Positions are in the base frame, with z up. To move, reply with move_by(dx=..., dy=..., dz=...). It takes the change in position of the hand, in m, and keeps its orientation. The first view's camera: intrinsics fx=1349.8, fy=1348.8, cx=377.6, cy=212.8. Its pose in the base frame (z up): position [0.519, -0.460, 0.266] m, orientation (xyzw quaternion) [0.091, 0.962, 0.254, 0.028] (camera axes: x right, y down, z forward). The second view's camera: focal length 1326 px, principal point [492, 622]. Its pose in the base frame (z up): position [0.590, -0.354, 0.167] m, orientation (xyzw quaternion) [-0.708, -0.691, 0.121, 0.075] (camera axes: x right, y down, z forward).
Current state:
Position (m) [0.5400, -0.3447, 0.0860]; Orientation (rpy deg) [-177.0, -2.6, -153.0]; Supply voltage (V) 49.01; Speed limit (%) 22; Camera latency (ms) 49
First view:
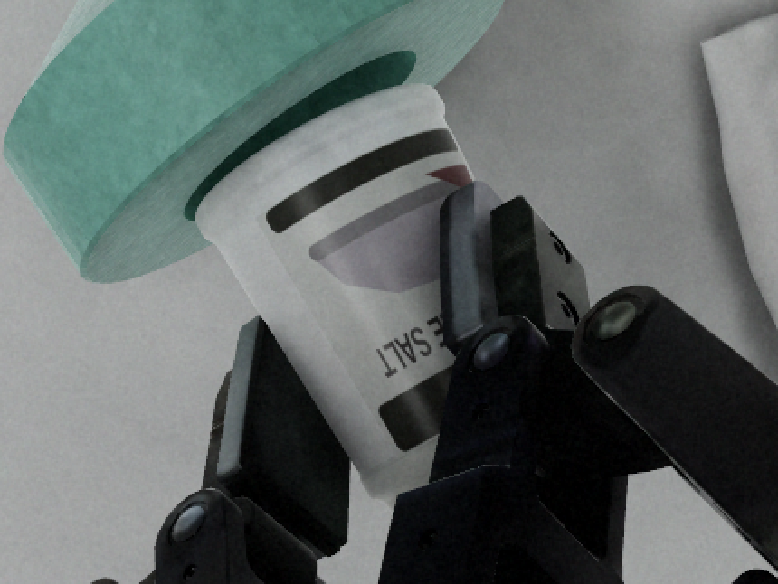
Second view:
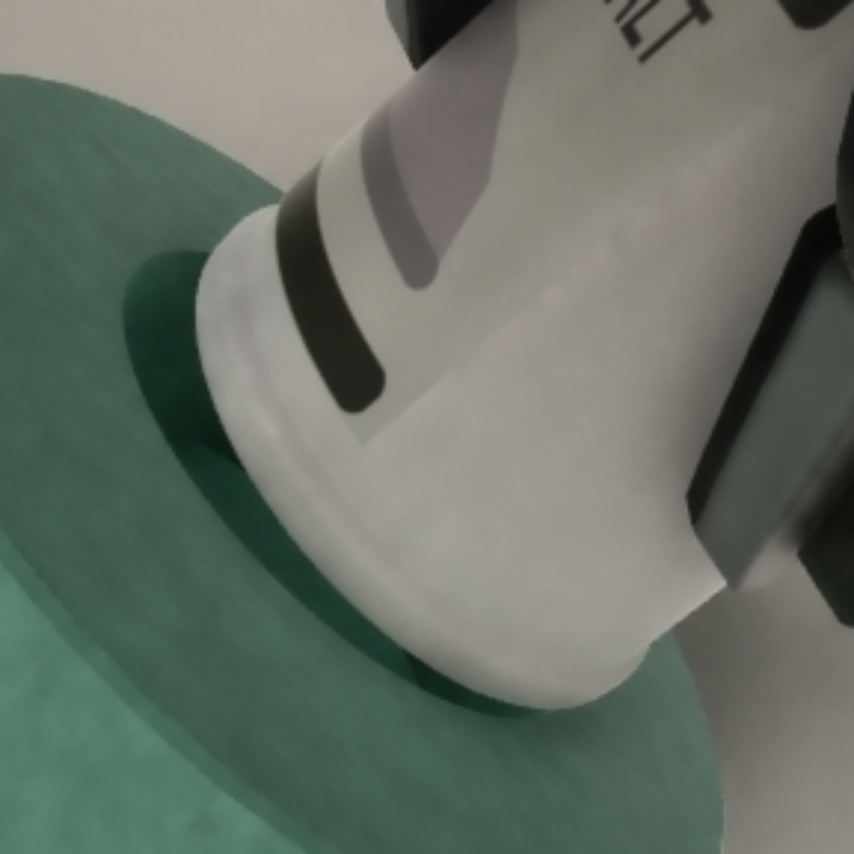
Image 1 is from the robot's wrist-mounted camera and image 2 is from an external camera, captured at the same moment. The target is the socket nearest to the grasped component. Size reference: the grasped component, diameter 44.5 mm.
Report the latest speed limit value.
22%
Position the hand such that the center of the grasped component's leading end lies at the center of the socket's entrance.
move_by(dx=0.0011, dy=-0.0035, dz=0.0015)
